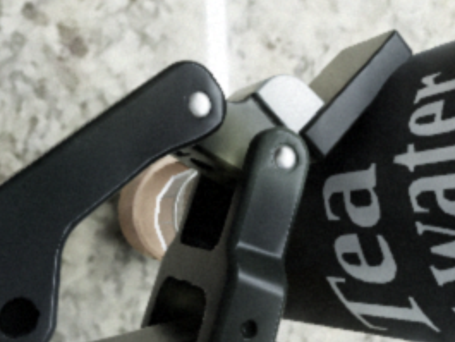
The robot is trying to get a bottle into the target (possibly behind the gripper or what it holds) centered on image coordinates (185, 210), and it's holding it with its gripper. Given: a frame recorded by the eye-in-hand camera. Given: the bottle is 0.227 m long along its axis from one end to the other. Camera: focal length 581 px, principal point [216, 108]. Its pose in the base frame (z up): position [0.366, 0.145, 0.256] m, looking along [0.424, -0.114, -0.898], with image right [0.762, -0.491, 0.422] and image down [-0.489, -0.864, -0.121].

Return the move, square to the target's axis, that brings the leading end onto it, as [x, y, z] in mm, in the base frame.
[-0.7, 3.7, 0.0]
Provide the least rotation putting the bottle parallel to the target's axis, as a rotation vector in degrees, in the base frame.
[1, -7, 0]
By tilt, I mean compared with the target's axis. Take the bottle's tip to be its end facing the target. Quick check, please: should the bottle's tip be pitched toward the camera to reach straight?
No
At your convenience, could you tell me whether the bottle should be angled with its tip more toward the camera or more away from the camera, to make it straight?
Away
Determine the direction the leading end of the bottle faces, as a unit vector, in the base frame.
[-0.13, -0.02, -0.99]
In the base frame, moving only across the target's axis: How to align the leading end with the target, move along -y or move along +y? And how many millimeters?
+y, 3.7 mm
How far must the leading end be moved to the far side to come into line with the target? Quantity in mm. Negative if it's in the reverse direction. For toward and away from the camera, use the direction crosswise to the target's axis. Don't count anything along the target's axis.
-2.9
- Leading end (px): [199, 217]
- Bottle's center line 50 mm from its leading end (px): [269, 210]
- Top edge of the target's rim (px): [190, 160]
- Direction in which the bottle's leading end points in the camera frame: [-0.50, 0.20, 0.84]
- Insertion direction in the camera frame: [-0.42, 0.12, 0.90]
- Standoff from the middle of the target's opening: 9.1 mm
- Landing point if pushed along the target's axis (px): [190, 216]
